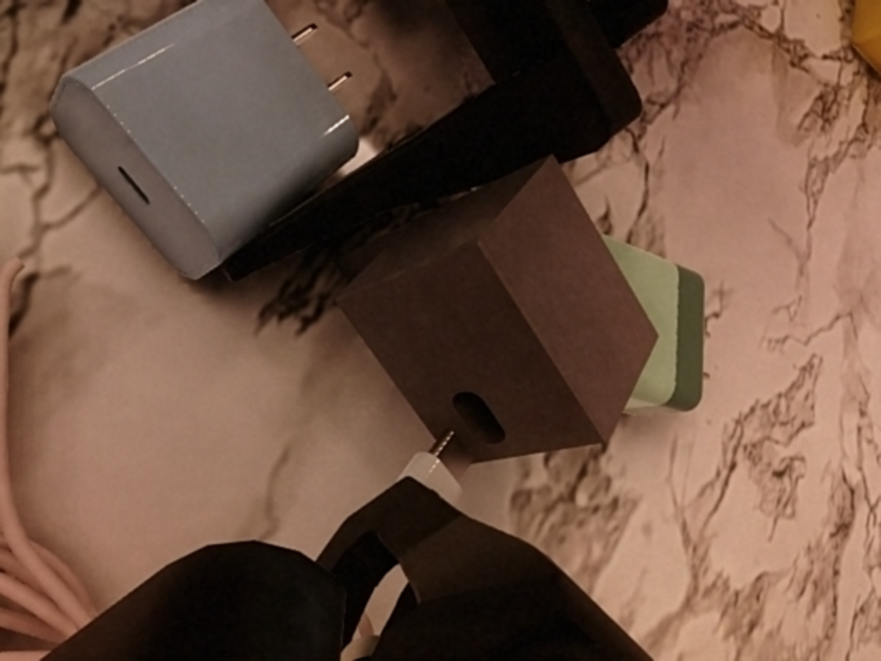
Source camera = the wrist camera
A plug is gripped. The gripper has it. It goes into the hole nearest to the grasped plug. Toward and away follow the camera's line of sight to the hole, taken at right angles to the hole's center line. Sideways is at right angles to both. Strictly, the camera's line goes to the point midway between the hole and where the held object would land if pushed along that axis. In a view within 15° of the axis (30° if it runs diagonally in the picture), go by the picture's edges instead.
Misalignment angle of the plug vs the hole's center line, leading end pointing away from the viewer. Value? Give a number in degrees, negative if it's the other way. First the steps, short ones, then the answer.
If it were straight, the plug would be seen about 53° from end-on
It's seen about 58° from end-on
Its tail end leans 58 - 53 = 5° away from the viewer, so its leading end points toward the viewer
Final answer: -5
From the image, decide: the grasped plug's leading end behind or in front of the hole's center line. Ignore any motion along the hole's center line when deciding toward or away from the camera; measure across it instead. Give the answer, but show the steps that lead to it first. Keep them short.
Leading end at (459, 444), hole at (478, 418)
Gap along the axis ≈ 1.4 mm
Pushed straight in, it lands at (462, 439)
Its miss has a component of 26.4 px away from the viewer
Scale that way ≈ 3.48 px/mm
Offset = 26.4 / 3.48 = 7.6 mm
Final answer: behind
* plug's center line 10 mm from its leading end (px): (431, 485)
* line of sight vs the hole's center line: 51°
